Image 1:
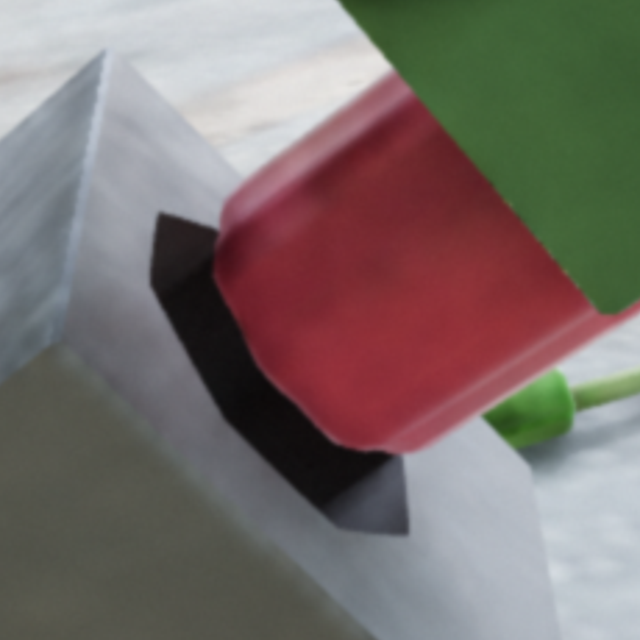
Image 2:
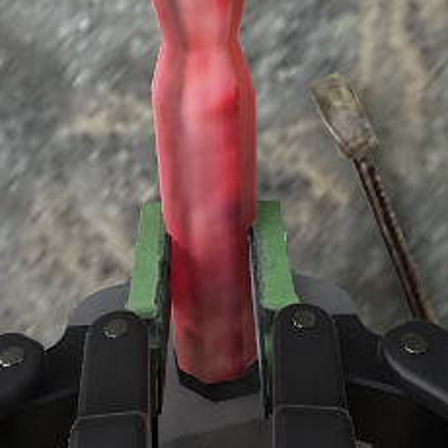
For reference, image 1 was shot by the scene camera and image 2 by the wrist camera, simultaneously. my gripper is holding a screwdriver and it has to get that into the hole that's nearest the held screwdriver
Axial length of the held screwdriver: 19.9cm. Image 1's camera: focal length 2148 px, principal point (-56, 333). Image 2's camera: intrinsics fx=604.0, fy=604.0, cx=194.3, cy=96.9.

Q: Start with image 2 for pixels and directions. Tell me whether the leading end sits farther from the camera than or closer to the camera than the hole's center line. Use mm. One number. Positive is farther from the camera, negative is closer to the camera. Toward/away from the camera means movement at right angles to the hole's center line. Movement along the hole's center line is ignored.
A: -0.6

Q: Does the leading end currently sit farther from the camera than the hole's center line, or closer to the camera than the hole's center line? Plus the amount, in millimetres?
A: closer, 0.6 mm

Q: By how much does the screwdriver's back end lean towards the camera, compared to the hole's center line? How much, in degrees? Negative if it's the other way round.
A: -0.8

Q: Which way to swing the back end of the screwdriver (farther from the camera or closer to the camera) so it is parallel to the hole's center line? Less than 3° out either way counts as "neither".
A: neither

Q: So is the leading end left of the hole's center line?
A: yes

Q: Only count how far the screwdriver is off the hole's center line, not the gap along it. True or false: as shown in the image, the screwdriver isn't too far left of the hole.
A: False
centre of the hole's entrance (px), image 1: (282, 372)
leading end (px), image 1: (298, 338)
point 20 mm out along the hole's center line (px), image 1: (499, 211)
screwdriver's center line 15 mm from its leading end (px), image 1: (460, 226)
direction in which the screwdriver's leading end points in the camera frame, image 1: [-0.69, 0.54, 0.49]
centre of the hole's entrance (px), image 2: (225, 355)
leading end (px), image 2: (216, 353)
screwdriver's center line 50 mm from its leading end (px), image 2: (207, 203)
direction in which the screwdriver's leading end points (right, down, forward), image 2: [0.06, 0.91, 0.41]
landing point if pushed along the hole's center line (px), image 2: (217, 358)
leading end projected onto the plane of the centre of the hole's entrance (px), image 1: (279, 353)

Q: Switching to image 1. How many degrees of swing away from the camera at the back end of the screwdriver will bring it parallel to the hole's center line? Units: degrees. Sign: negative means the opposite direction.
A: 3.2

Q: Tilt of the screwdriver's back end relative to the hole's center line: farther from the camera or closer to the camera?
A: closer
